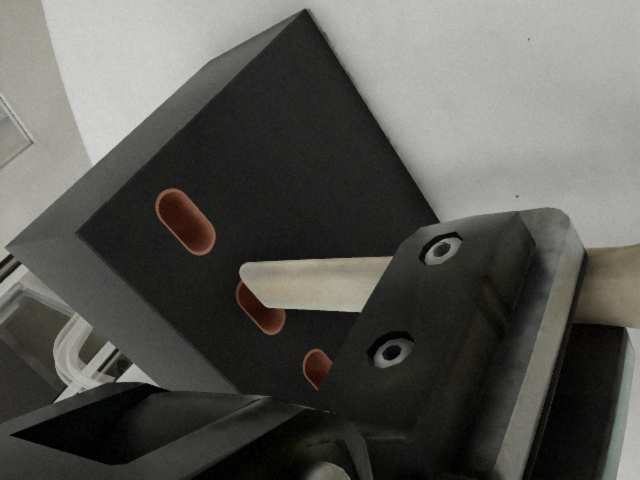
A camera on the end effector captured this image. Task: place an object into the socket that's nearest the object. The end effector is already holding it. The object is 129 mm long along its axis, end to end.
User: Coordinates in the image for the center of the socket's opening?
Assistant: (261, 305)

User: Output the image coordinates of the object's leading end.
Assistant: (256, 285)

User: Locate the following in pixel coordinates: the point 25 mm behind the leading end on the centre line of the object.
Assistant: (332, 286)

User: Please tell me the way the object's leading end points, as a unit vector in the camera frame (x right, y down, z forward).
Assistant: [-0.67, 0.05, 0.74]

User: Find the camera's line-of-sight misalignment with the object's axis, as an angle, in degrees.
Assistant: 36

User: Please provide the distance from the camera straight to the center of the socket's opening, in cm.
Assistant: 14.0 cm

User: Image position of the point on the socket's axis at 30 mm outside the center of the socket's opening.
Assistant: (351, 307)

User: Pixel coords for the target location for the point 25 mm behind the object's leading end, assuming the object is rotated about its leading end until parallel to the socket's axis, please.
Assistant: (332, 284)

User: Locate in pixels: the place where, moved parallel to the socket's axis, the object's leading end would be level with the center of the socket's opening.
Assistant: (244, 285)

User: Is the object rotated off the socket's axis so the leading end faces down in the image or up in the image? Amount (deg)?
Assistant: 1° up

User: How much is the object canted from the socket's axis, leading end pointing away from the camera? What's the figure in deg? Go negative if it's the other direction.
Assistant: 0

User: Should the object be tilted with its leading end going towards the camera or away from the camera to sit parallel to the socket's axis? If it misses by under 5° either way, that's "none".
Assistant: none

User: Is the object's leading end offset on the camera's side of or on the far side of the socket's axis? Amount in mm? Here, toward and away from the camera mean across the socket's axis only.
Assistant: 5.2 mm to the camera's side

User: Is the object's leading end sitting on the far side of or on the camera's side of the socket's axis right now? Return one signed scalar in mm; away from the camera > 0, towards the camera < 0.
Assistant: -5.2
